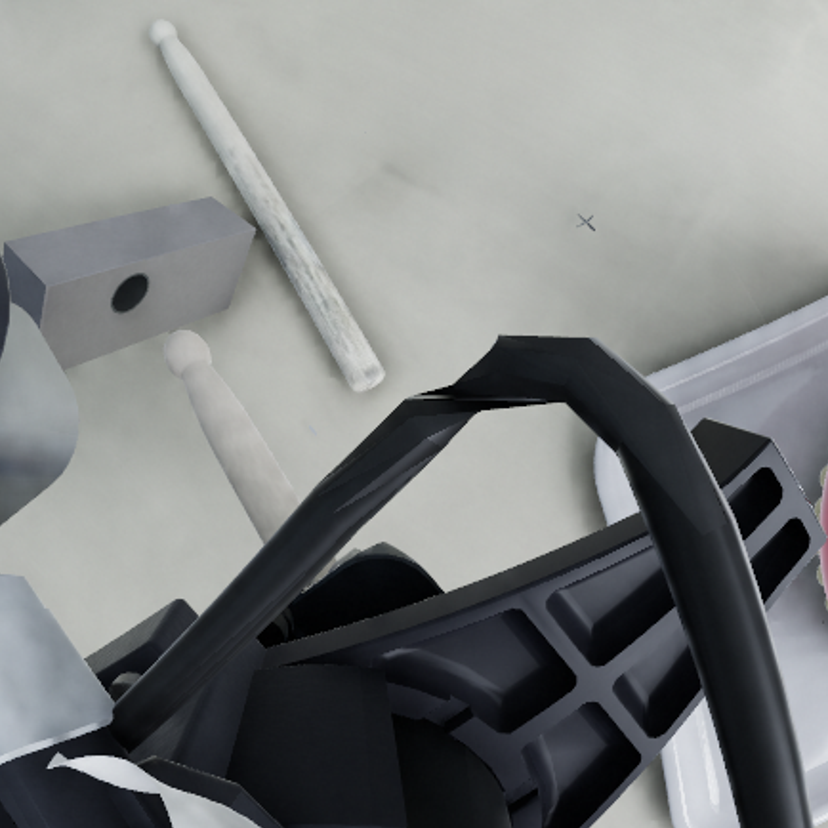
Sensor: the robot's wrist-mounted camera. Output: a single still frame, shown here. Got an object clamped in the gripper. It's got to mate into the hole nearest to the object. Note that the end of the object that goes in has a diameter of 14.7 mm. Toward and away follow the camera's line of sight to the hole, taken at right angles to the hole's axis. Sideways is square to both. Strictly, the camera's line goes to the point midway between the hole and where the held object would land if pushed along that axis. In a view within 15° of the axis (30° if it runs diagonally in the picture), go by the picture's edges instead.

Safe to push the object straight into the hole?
No. Swing the object's rear end 14.1° up in the image and 13.5° farther from the camera, pivoting on its leading end. Shift the object 0.0005 m closer to the camera. Then slide it straight in.
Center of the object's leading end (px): x=176, y=335
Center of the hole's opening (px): x=130, y=293
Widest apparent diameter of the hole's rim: 44 px
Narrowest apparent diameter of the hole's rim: 25 px
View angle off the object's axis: 49.0°
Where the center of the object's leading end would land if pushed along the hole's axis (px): x=130, y=294
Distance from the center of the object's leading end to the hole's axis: 0.0005 m
